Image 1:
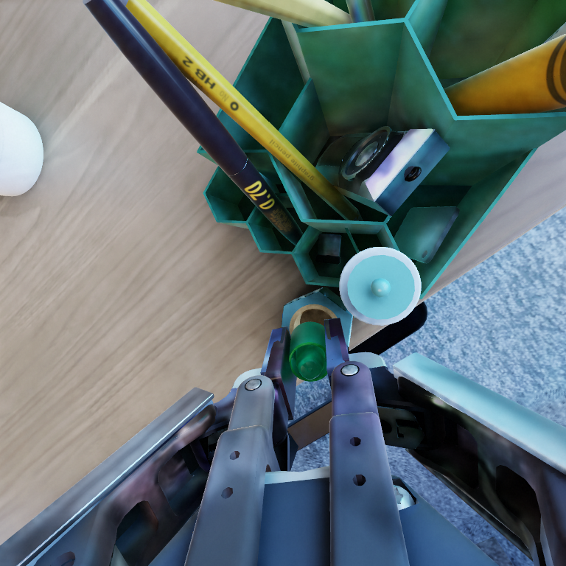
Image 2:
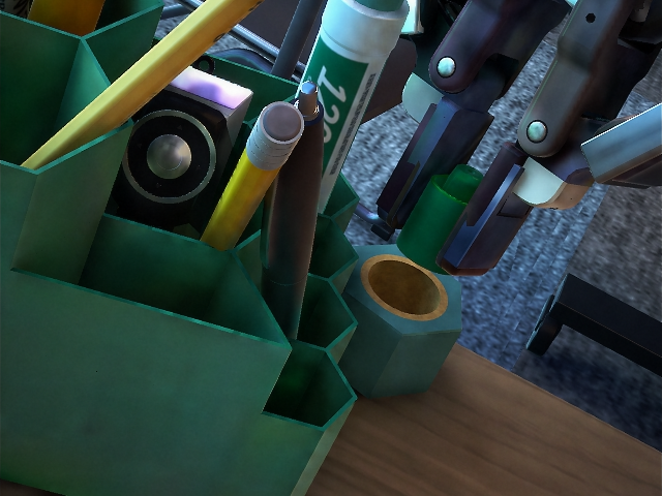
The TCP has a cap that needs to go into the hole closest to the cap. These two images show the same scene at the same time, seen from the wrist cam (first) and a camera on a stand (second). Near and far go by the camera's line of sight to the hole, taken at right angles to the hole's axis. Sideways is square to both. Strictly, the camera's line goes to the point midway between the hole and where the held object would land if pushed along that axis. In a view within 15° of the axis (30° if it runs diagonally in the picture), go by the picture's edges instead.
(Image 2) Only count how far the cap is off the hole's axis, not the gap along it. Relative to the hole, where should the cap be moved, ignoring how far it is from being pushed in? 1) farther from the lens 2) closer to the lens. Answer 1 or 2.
2
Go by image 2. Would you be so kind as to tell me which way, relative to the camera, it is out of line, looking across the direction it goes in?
Away from the camera
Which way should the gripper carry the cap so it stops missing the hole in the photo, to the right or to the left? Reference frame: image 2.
It should carry it to the left.
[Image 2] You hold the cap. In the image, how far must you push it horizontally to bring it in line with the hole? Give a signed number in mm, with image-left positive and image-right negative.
+1.6 mm
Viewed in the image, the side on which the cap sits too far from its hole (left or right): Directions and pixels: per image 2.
Right
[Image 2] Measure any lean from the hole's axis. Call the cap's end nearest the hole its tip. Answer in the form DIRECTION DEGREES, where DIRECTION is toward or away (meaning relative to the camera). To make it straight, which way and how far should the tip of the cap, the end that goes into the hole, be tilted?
away 13.2
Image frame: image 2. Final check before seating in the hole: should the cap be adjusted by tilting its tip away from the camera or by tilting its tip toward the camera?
It should be adjusted by tilting its tip 13.2° away from the camera.
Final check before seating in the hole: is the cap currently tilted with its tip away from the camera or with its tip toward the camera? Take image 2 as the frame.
It is tilted with its tip 13.2° toward the camera.
